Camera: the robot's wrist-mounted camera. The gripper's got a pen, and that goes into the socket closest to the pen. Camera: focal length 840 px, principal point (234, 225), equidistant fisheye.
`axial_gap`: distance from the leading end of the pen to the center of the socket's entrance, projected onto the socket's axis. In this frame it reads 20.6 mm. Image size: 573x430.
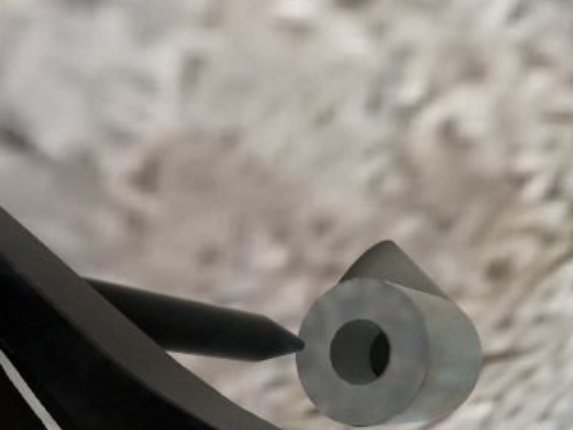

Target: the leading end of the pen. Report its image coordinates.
(305, 346)
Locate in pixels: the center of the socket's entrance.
(359, 352)
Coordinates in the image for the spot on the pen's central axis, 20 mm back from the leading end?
(229, 333)
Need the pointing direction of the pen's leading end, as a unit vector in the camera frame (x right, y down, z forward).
[0.61, 0.20, 0.76]
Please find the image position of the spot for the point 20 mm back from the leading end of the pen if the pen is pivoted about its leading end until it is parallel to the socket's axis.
(237, 338)
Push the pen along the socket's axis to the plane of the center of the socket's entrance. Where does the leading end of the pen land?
(359, 351)
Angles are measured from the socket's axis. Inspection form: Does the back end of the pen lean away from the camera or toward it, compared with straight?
The back end leans 4.5° away from the camera.
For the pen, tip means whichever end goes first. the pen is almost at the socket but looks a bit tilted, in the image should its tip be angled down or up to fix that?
its tip should be angled up.
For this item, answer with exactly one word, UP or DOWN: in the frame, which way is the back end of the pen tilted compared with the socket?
UP
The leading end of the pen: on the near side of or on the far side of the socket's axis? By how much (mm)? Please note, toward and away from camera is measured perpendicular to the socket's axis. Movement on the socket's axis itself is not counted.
0.0 mm
